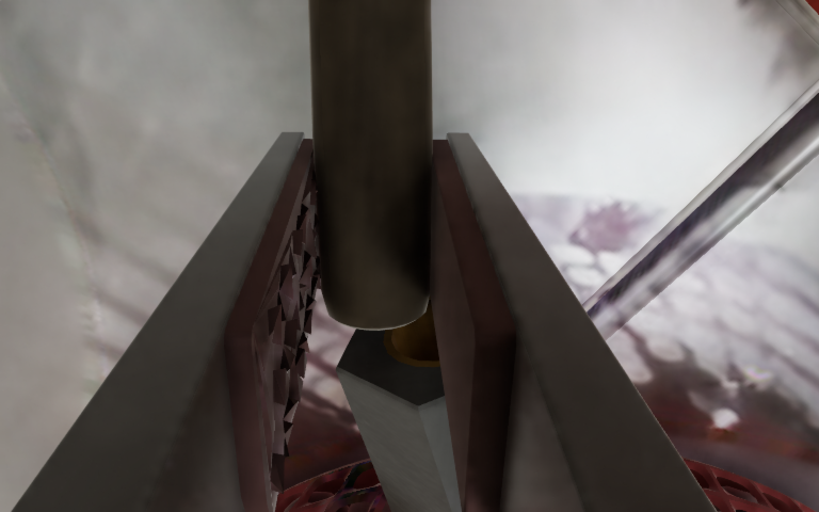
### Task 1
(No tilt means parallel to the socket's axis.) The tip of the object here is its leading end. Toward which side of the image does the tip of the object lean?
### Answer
Left
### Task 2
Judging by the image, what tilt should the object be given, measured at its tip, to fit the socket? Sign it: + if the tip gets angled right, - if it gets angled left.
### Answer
16°
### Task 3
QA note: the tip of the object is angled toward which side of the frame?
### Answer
Left
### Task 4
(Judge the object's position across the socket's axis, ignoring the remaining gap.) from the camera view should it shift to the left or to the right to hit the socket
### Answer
to the right
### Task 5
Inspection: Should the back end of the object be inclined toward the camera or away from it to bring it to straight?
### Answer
The back end should be inclined 10° toward the camera.
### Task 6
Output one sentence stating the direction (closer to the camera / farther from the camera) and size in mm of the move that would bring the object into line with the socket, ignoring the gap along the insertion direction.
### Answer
Move it 0.7 mm farther from the camera.
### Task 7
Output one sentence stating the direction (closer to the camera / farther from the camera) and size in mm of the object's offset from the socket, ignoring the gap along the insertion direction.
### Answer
The object is 0.7 mm closer to the camera.
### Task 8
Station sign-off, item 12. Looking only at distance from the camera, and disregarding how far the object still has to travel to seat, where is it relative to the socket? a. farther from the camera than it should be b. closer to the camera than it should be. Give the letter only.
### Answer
b
